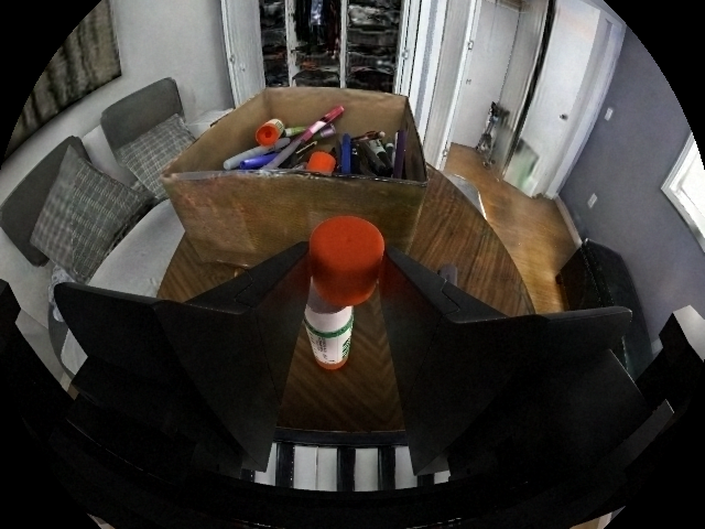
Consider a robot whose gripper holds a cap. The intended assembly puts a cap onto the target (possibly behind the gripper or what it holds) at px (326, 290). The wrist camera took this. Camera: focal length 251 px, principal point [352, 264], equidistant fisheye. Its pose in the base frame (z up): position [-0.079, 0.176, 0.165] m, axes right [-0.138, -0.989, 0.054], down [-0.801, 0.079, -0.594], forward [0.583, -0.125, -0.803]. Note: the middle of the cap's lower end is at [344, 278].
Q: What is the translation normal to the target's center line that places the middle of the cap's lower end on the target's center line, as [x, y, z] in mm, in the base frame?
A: [-0.2, 7.5, 0.0]
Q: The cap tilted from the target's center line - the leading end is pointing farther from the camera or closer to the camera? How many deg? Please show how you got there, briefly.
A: If it were straight, the cap would be seen about 33° from end-on
It's seen about 34° from end-on
Its top leans 34 - 33 = 1° farther from the camera, so its leading end points closer to the camera
Answer: closer, 1°
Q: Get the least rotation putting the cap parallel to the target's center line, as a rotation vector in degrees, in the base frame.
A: [-1, 0, 0]
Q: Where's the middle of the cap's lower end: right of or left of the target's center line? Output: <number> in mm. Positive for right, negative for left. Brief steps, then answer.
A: Leading end at [344, 278], target at [326, 290]
Gap along the axis ≈ 7.9 mm
Pushed straight on, it lands at [344, 288]
Its miss has a component of 17.3 px right
Scale that way ≈ 2.32 px/mm
Offset = 17.3 / 2.32 = 7.5 mm
Answer: 7.5
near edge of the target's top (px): [326, 314]
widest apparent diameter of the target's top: 53 px
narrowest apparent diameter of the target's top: 46 px
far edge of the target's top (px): [327, 268]
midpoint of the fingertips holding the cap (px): [345, 256]
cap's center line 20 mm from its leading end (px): [346, 245]
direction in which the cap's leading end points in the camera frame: [-0.06, 0.60, 0.80]
